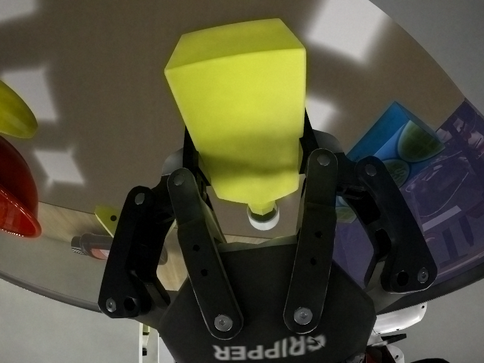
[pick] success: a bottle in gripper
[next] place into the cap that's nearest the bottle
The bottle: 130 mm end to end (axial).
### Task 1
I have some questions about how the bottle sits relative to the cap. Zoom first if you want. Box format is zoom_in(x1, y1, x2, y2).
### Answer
zoom_in(180, 110, 310, 240)
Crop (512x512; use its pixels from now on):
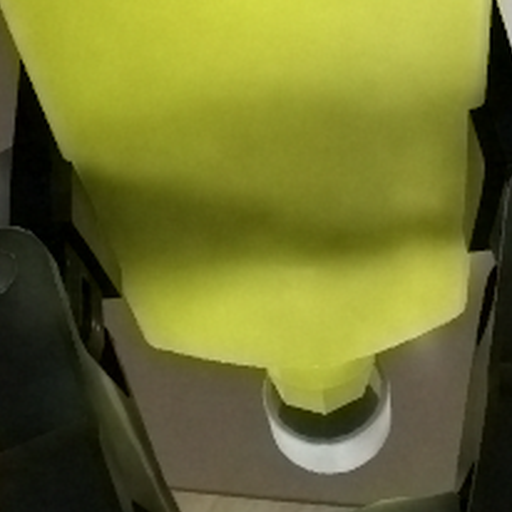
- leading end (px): [321, 366]
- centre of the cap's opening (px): [326, 389]
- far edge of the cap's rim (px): [317, 342]
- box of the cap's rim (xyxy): [271, 341, 381, 439]
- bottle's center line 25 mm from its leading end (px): [310, 298]
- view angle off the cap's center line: 28.6°
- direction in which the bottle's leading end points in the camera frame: [0.15, 0.57, 0.81]
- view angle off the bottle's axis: 29.8°
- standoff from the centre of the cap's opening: 6.7 mm
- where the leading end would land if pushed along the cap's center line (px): [324, 382]
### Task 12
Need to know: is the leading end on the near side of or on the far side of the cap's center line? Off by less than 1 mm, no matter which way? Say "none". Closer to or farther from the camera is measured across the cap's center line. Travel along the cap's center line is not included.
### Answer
far side
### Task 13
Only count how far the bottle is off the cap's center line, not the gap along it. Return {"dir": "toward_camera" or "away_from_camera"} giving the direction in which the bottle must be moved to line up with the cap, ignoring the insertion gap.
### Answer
{"dir": "toward_camera"}
